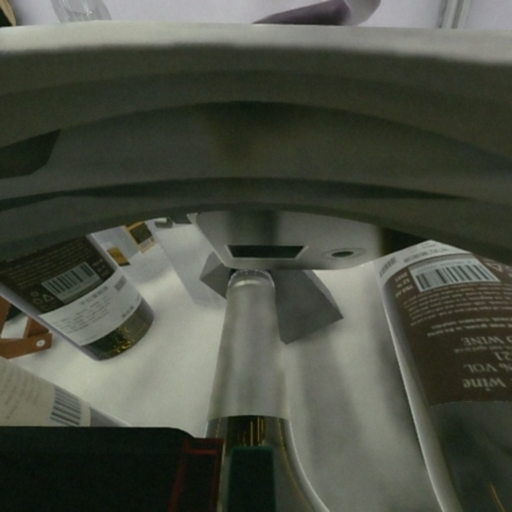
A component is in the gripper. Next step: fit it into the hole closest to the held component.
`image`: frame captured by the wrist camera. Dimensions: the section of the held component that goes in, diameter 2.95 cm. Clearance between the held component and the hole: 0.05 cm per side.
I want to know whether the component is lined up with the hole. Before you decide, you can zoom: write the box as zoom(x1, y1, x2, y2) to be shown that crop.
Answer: zoom(180, 230, 390, 440)
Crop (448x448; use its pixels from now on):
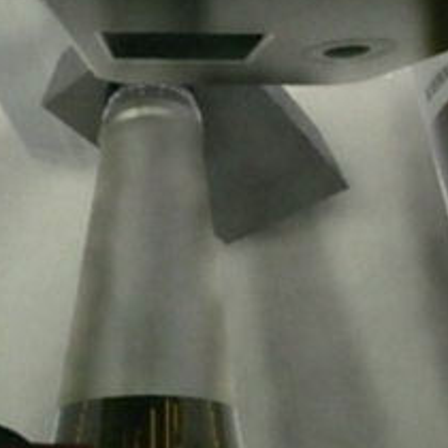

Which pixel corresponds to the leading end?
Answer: [152, 110]

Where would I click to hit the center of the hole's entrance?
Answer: [151, 104]

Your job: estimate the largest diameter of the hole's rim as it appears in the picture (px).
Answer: 97 px

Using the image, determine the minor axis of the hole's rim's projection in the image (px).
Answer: 76 px

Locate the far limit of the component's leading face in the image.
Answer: [152, 138]

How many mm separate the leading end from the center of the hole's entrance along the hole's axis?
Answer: 2.9 mm

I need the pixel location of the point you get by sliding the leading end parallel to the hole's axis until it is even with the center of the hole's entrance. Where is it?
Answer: [152, 104]

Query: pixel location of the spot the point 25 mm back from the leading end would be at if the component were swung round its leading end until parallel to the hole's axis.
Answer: [152, 175]

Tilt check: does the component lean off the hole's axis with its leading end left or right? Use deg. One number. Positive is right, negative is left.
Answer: 1

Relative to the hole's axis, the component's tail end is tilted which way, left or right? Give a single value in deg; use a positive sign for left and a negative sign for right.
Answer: 1

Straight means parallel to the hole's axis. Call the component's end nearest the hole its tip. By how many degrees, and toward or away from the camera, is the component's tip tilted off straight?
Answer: 6 degrees, toward the camera.
